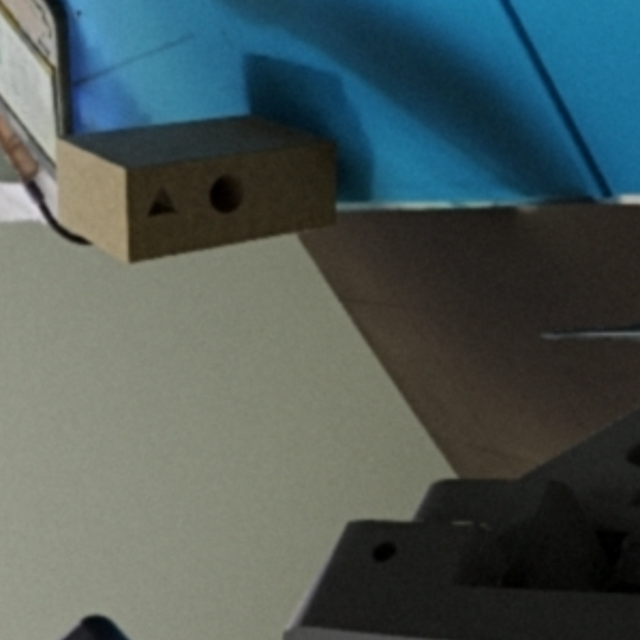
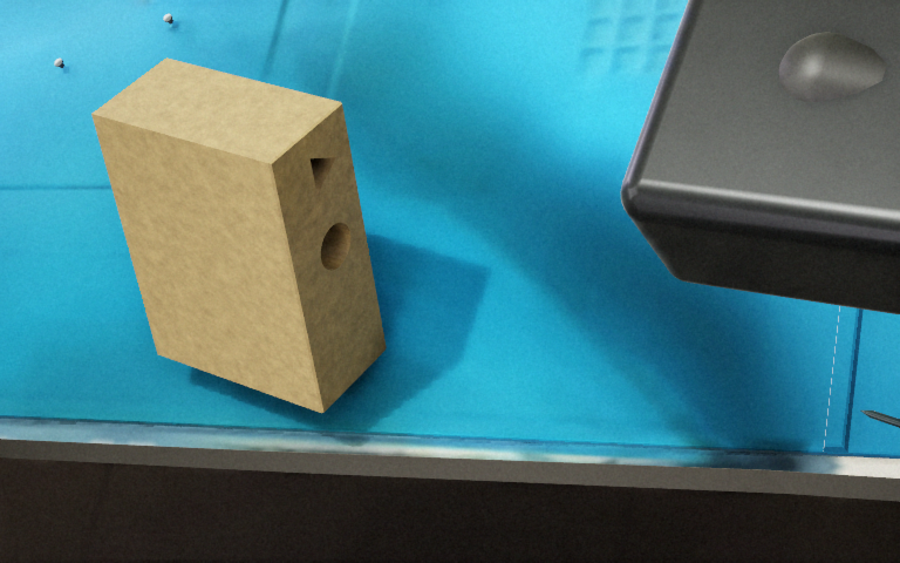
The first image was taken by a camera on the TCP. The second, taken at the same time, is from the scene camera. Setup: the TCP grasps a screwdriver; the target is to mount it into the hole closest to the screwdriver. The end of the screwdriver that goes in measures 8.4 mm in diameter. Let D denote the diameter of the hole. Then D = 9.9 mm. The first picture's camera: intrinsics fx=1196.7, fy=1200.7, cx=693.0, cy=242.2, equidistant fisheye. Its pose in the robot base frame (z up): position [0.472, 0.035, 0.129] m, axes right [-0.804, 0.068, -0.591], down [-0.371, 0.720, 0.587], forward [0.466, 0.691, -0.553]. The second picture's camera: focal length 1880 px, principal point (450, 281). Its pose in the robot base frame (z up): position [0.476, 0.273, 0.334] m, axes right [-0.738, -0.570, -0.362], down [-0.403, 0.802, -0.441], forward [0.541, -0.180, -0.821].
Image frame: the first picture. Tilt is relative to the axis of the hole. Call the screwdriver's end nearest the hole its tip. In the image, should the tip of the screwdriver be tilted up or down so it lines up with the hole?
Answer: up
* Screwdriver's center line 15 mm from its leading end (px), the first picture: (610, 332)
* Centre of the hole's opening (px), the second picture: (335, 246)
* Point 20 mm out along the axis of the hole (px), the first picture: (268, 211)
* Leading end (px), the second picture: (860, 410)
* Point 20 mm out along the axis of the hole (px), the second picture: (417, 271)
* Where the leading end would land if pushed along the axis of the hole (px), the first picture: (224, 203)
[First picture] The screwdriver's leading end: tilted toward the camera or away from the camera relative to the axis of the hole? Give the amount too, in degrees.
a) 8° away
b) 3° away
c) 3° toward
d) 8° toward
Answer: d
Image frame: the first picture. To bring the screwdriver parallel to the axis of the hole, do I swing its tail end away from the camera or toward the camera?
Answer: Toward
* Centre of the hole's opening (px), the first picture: (226, 194)
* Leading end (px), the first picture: (537, 334)
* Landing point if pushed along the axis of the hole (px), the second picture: (328, 249)
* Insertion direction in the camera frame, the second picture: [-0.83, -0.25, 0.50]
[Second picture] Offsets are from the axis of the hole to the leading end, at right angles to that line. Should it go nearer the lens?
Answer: No
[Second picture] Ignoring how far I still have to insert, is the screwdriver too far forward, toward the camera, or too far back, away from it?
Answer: It's too far forward.
